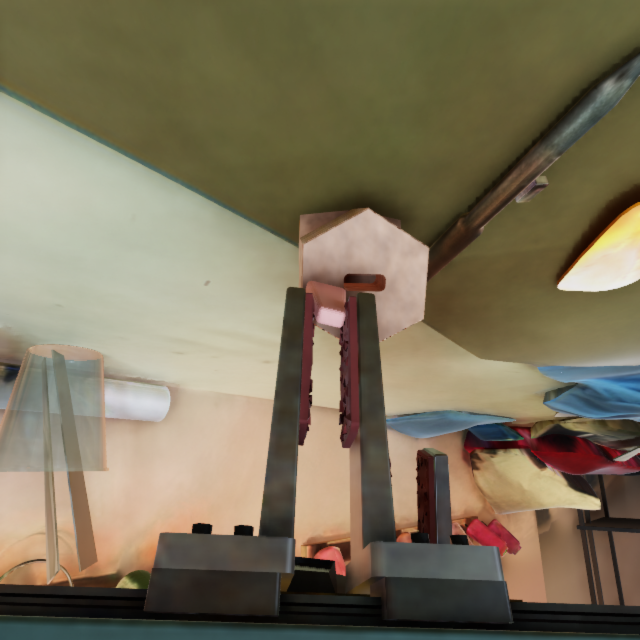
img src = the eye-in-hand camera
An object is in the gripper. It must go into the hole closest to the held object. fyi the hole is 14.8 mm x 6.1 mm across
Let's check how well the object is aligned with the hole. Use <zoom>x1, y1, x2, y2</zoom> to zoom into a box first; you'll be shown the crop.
<zoom>250, 200, 430, 380</zoom>
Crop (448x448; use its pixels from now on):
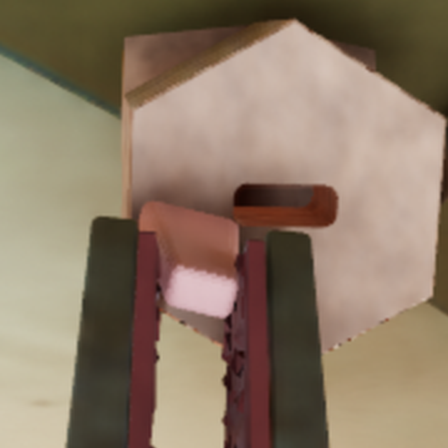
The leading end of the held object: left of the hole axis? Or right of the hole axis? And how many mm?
14 mm left
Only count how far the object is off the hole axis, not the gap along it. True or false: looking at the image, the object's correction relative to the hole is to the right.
True
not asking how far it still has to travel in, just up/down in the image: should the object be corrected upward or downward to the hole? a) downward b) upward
b
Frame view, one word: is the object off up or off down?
down
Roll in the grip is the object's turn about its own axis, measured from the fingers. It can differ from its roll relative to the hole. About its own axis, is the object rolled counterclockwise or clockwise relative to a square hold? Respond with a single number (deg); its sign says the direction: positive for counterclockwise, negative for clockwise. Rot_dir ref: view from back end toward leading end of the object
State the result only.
-9
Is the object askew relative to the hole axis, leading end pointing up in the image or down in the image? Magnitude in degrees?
4° up
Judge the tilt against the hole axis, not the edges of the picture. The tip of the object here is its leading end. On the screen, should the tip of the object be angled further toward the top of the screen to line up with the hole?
No
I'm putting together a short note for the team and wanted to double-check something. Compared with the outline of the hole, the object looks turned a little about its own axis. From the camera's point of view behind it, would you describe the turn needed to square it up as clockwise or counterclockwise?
Counterclockwise
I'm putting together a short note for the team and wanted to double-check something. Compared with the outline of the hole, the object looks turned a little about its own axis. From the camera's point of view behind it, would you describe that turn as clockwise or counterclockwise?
Clockwise
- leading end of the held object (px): (188, 225)
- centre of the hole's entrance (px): (285, 205)
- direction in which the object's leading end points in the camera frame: [-0.03, -0.29, 0.96]
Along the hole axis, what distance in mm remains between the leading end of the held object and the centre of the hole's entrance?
Can't tell exactly from nearly end-on: probably 0 to 9 mm. A side view would help.
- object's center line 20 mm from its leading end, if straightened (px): (199, 249)
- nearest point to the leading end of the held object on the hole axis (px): (287, 207)
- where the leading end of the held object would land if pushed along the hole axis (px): (187, 222)
